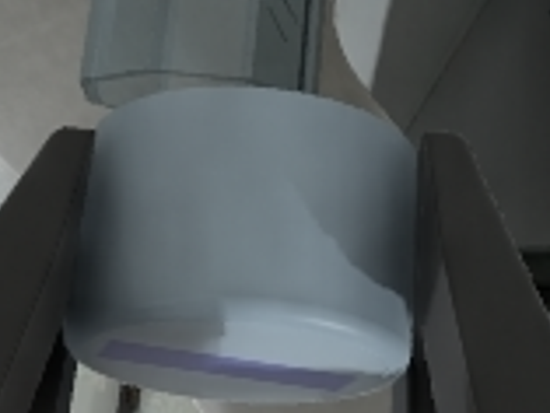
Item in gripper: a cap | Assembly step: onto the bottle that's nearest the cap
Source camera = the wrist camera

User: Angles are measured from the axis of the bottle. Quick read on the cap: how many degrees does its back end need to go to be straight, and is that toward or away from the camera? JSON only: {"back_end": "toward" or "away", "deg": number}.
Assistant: {"back_end": "away", "deg": 13}
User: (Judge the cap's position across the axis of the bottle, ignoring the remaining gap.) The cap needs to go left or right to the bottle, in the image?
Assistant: Left
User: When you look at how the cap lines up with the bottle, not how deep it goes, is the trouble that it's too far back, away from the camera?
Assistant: No
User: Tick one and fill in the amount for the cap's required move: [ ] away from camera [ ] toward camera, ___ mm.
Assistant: Away from camera, 4 mm
